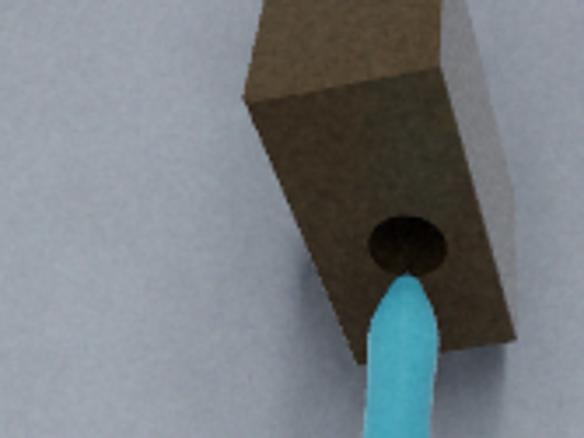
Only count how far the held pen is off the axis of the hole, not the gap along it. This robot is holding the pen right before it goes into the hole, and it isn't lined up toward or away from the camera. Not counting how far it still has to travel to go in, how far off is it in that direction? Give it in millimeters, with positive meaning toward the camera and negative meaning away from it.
-2 mm

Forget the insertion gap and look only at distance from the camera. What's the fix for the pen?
Move it toward the camera.

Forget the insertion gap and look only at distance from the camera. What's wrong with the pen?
Too far from the camera.

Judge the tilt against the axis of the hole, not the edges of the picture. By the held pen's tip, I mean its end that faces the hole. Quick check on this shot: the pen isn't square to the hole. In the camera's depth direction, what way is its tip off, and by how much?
Away from the camera, 4.0°

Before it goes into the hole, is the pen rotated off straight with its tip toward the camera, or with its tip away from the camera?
It's rotated with its tip away from the camera.

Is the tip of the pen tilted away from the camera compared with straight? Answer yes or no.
yes
